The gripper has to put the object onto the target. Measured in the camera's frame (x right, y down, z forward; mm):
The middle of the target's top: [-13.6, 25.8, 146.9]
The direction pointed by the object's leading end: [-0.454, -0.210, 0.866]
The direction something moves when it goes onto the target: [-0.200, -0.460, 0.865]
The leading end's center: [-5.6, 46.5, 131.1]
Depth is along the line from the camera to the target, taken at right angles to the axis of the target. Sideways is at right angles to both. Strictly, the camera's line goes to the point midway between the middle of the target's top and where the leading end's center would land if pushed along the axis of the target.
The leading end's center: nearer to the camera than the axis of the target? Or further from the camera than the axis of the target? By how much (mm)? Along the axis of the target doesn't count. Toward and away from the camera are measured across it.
11.1 mm further
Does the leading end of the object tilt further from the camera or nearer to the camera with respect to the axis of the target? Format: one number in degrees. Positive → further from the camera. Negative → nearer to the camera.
11
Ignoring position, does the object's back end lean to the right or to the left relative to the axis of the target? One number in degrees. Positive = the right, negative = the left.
17
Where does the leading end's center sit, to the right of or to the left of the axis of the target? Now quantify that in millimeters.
1.7 mm right
